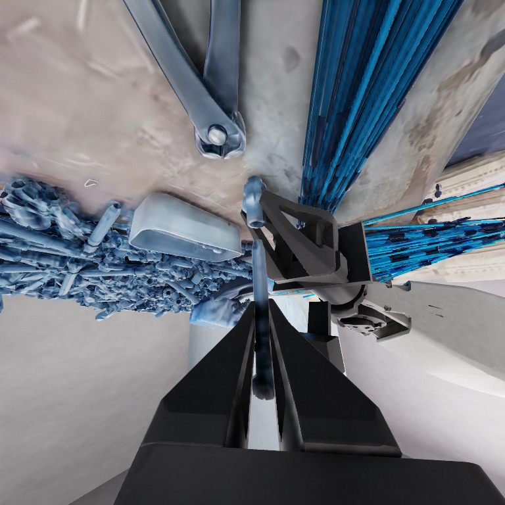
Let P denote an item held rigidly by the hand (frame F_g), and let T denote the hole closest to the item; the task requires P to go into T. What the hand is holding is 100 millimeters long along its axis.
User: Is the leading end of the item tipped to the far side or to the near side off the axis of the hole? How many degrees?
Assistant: near side, 1°
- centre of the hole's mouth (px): [256, 224]
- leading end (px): [257, 240]
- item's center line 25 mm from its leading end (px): [259, 271]
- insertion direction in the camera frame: [-0.05, -0.95, 0.30]
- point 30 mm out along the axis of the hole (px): [258, 260]
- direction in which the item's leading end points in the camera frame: [-0.05, -0.96, 0.29]
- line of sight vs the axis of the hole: 63°
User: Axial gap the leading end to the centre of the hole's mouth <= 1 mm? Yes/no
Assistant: no
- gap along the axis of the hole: 13.2 mm
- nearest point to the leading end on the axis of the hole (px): [257, 239]
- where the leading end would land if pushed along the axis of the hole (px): [256, 225]
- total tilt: 1°
